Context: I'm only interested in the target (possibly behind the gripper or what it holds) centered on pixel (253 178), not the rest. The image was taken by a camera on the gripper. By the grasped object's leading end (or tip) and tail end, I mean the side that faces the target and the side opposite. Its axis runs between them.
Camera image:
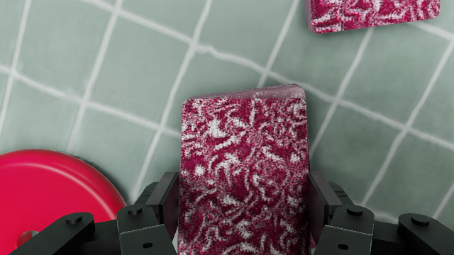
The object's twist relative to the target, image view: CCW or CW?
CW
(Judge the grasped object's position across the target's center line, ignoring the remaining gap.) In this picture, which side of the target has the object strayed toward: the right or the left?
It has strayed toward the left.
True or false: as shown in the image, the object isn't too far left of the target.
False
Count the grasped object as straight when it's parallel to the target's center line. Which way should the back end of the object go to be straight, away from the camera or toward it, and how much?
Away from the camera, 22 degrees.
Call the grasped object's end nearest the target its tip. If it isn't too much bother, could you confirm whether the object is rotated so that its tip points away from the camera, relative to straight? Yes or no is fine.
Yes
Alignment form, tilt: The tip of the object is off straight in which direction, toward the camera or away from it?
The tip is off straight by 22° away from the camera.
